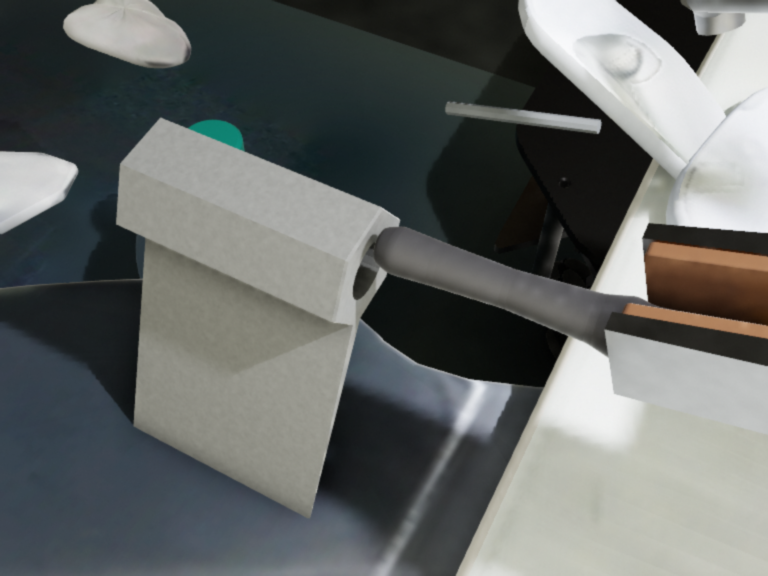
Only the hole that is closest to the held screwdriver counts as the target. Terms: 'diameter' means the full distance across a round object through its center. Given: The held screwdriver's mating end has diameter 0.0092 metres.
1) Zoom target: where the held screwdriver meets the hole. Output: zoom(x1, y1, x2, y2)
zoom(320, 140, 560, 380)
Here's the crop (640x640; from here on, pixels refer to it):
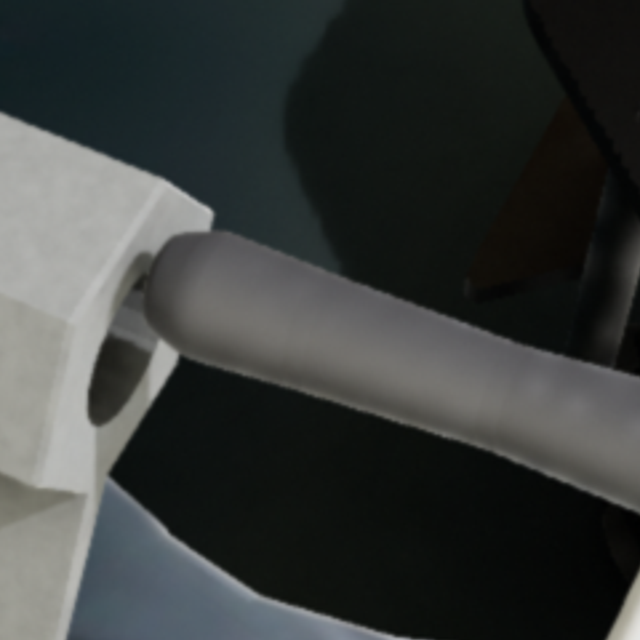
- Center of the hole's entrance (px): (130, 345)
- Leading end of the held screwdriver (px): (151, 275)
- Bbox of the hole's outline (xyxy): [86, 262, 171, 427]
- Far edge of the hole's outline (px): (153, 354)
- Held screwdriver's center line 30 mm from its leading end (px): (552, 413)
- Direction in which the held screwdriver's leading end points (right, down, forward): [-0.89, -0.32, 0.32]
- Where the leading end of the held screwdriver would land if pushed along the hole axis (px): (131, 267)
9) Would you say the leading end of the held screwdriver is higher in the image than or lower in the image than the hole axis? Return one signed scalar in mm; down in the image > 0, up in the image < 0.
-5
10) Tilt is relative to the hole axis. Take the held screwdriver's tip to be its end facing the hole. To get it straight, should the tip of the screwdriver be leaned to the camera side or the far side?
Lean it 3.0° to the camera side.
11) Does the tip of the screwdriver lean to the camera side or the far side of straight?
It leans to the far side, by 3.0°.
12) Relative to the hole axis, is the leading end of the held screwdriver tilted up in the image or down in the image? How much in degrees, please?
Down, 3.5 degrees
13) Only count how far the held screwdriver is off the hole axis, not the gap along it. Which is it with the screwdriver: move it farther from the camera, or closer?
Move it farther from the camera, 7 mm.
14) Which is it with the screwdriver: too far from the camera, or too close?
Too close to the camera, 7 mm.
